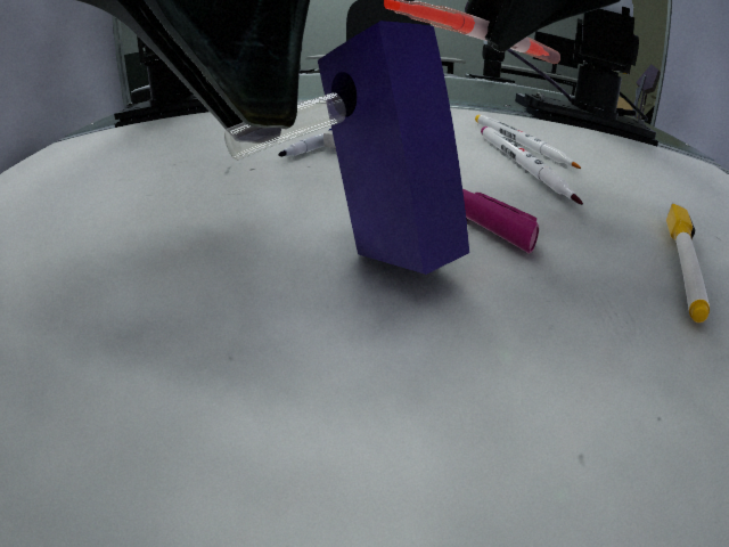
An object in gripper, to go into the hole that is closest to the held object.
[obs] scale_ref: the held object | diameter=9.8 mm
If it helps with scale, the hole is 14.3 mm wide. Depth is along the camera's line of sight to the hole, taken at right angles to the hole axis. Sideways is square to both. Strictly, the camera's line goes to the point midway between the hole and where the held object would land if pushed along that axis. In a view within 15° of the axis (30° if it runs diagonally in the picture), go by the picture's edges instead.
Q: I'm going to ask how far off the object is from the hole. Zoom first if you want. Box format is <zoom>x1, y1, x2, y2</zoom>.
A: <zoom>240, 30, 400, 190</zoom>
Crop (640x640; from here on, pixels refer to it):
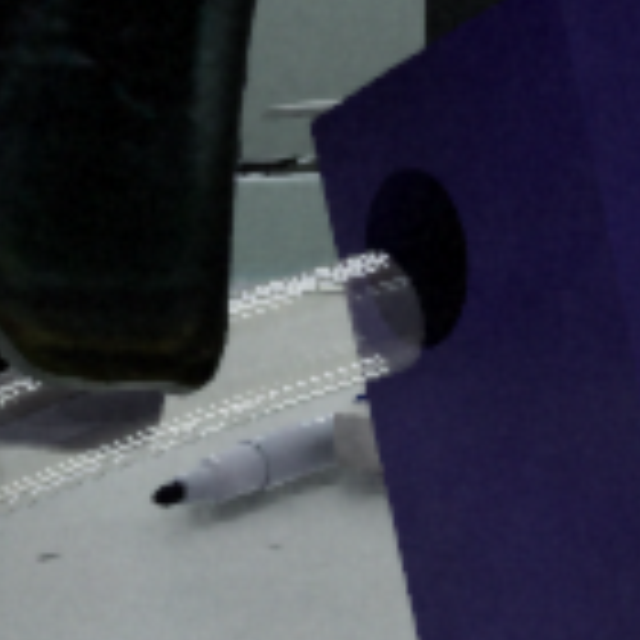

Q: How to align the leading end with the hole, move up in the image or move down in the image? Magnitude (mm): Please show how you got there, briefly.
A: Leading end at (383, 311), hole at (413, 258)
Gap along the axis ≈ 1.9 mm
Pushed straight in, it lands at (404, 308)
Its miss has a component of 49.2 px down in the image
Scale that way ≈ 12.57 px/mm
Offset = 49.2 / 12.57 = 3.9 mm
So: 3.9 mm up

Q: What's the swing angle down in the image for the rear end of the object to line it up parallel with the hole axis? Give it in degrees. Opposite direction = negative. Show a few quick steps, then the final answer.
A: Leading end at (383, 311)
30 mm back along its center line: (27, 434)
If it were straight, that would be at (6, 379)
The difference has a component of 57.0 px down in the image
At about 14.3 px/mm, that's 57.0 / 14.3 = 4.0 mm
Its rear end leans asin(4.0 / 30) = 8° that way, so its leading end points up in the image
So: -8

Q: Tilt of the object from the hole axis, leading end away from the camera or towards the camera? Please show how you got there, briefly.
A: If it were straight, the object would be seen about 59° from end-on
It's seen about 57° from end-on
Its rear end leans 59 - 57 = 2° towards the camera, so its leading end points away from the camera
So: Away

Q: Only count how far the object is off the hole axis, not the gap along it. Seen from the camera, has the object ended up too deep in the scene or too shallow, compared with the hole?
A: Too deep

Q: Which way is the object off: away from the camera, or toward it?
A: away

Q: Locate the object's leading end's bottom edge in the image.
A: (398, 371)

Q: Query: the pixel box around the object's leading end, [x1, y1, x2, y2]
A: [346, 251, 423, 371]

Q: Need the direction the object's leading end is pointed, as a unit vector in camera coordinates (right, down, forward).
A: [0.76, -0.48, 0.44]

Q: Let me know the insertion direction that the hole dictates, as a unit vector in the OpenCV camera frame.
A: [0.81, -0.35, 0.47]
